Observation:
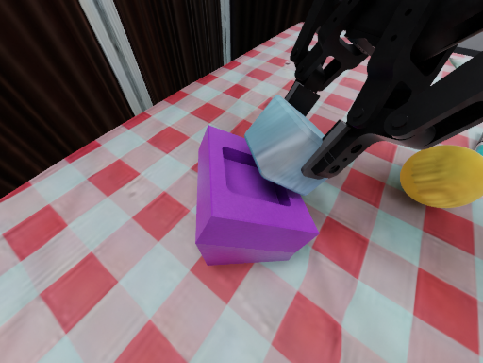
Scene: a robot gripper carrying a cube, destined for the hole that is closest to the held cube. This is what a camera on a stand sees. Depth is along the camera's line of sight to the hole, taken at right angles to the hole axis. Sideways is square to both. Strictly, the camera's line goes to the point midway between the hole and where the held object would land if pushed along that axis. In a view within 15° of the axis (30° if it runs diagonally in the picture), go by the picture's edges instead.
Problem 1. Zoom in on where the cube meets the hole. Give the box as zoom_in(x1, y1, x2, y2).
zoom_in(200, 70, 360, 230)
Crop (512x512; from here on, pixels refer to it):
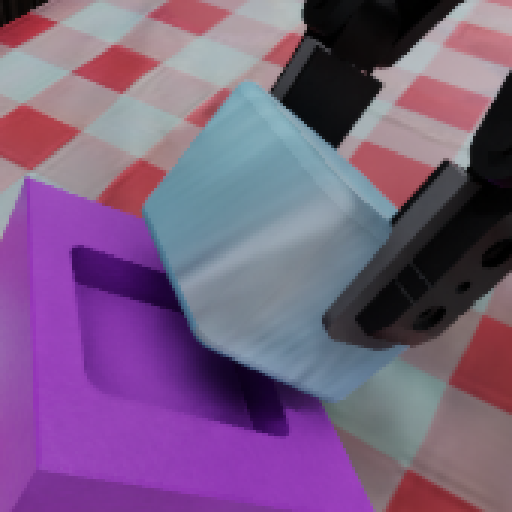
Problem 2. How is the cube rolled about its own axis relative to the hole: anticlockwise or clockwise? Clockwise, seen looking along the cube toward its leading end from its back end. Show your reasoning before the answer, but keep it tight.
Across its leading end, its midline runs from (204, 245) to (277, 385)
Matched to the hole, that would run from (211, 250) to (269, 381)
So it's rolled about 6° anticlockwise
So: anticlockwise
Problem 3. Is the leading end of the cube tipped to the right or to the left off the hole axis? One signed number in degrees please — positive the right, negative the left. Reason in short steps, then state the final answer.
Leading end at (237, 307)
30 mm back along its center line: (327, 217)
If it were straight, that would be at (309, 207)
The difference has a component of 21.0 px to the right
At about 4.49 px/mm, that's 21.0 / 4.49 = 4.7 mm
Its back end leans asin(4.7 / 30) = 9° that way, so its leading end points to the left
So: -9
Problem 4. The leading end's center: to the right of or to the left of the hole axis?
right
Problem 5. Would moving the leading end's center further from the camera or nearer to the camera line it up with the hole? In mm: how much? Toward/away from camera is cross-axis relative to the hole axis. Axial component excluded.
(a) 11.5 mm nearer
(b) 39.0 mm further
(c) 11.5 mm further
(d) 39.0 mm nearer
a
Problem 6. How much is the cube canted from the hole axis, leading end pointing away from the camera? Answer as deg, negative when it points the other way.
-7
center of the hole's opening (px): (180, 335)
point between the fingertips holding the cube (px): (309, 240)
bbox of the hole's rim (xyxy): [69, 239, 304, 442]
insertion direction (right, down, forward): [-0.44, 0.69, 0.58]
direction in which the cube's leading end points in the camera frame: [-0.60, 0.64, 0.48]
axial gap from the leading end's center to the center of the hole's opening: 9.2 mm
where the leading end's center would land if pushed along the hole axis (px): (217, 333)
